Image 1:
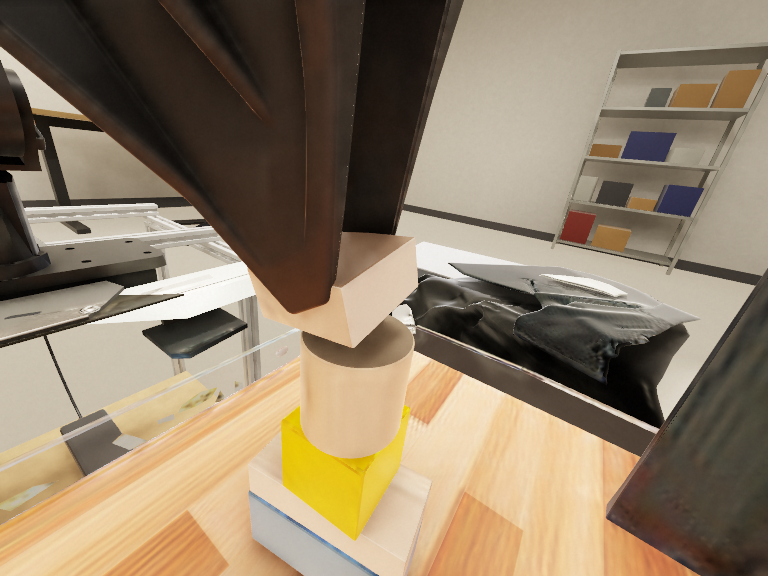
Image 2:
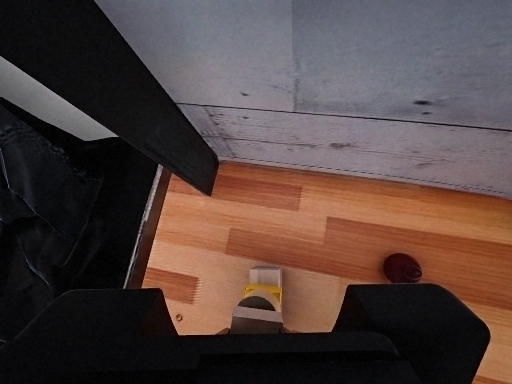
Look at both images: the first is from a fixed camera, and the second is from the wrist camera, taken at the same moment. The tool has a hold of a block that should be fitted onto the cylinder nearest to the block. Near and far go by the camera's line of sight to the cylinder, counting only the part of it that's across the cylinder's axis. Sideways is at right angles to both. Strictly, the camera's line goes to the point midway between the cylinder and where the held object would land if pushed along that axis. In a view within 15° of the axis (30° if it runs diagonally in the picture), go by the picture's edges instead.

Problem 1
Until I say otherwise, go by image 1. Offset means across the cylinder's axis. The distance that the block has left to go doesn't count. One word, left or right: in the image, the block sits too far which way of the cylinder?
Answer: left
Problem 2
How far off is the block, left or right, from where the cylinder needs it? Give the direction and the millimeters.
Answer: 5 mm left
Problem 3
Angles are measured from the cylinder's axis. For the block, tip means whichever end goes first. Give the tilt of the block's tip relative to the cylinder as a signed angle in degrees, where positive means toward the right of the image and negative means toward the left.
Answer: +13°
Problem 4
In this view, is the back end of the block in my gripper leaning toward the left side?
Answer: Yes
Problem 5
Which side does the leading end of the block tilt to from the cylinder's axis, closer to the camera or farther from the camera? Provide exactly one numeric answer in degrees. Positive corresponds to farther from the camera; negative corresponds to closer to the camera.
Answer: 4
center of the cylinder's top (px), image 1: (359, 332)
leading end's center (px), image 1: (344, 301)
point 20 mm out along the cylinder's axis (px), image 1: (365, 262)
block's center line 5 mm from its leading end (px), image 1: (340, 285)
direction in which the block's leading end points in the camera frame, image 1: [0.11, 0.88, 0.46]
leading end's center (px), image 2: (254, 332)
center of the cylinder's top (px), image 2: (255, 320)
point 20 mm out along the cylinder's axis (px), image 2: (250, 329)
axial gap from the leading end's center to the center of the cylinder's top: 8 mm
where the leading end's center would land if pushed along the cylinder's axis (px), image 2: (255, 328)
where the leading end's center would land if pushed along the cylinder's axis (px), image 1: (342, 328)
